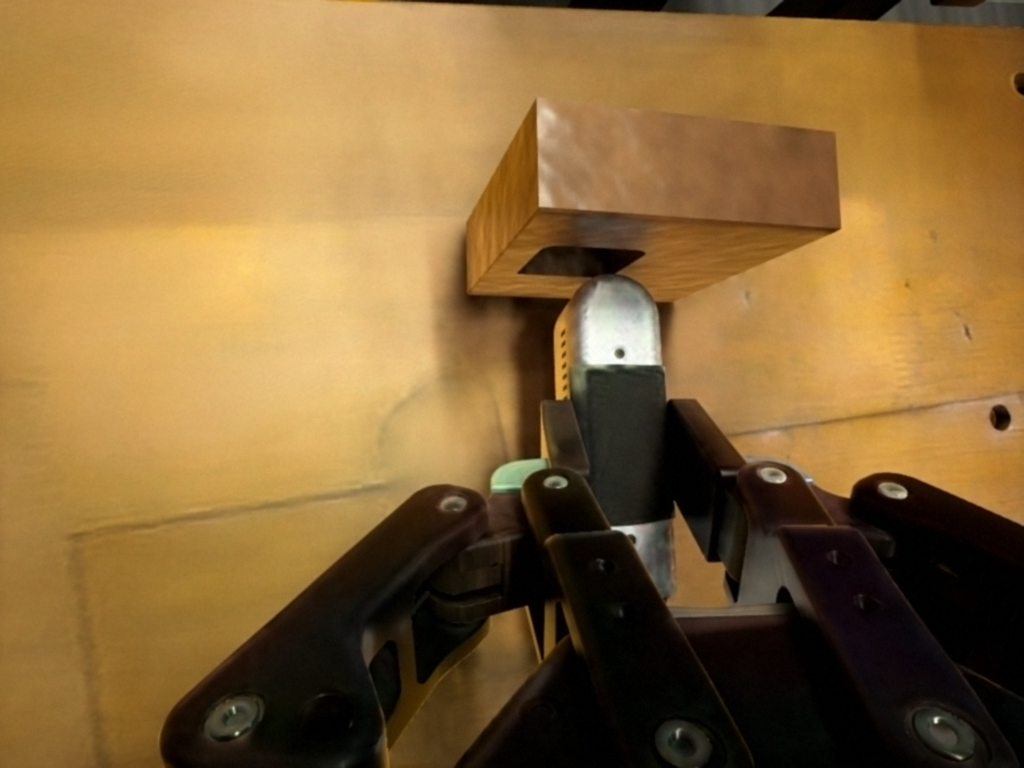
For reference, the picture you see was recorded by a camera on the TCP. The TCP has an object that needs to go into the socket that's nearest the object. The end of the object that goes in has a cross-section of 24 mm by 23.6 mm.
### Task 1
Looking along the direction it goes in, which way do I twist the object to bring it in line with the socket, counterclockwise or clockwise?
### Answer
Twist it 8° clockwise.

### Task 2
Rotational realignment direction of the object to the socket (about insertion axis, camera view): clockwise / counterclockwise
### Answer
clockwise

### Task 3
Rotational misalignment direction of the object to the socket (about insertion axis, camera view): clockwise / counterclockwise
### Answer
counterclockwise

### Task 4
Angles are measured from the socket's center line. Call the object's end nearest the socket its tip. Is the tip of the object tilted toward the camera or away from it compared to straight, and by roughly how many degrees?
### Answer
Away from the camera, 5°

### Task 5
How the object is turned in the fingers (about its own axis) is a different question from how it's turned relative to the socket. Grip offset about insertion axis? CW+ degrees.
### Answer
+5°

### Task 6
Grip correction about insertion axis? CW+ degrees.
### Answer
-5°

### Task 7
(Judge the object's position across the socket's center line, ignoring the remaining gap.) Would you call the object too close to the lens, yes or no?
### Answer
No

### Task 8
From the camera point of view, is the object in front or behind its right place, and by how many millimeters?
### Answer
Behind, 16.1 mm

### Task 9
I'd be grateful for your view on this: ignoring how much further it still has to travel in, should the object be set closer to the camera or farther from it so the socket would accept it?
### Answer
closer

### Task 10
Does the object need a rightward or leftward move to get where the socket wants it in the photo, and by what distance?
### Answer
Leftward, 5.6 mm
